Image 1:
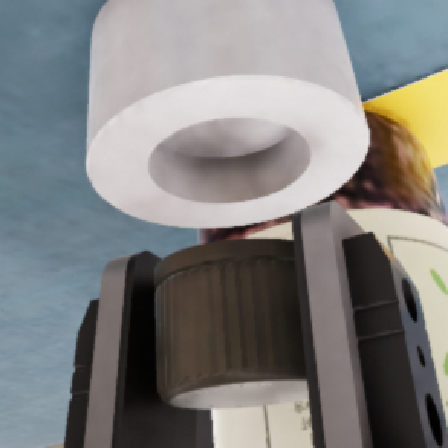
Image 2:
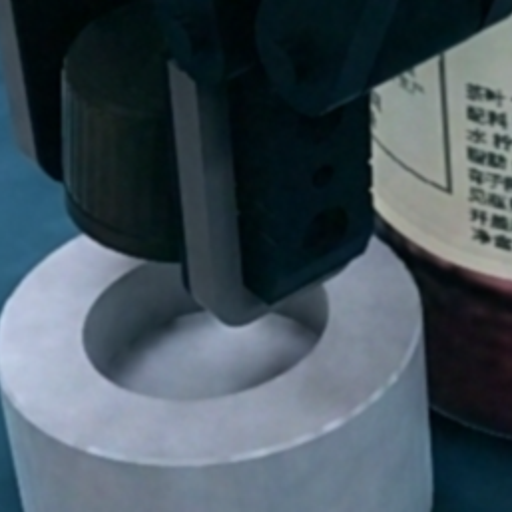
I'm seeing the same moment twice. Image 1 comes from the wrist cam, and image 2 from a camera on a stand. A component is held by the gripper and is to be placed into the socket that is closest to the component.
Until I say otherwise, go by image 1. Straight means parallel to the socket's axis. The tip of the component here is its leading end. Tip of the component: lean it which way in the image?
Left
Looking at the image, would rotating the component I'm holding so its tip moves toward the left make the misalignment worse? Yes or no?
No
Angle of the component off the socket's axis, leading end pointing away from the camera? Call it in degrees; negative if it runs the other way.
-7
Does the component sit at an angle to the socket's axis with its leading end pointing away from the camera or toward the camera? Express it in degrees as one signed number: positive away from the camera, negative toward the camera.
-7
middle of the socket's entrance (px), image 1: [230, 163]
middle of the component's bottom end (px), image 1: [241, 266]
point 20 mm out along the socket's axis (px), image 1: [241, 265]
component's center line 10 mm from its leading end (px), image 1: [246, 328]
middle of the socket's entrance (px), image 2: [205, 319]
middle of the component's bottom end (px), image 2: [185, 190]
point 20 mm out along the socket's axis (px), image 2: [188, 191]
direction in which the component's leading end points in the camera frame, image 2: [-0.02, 0.79, 0.61]
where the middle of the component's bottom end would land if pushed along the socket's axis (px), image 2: [202, 320]
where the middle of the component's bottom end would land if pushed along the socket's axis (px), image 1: [229, 162]
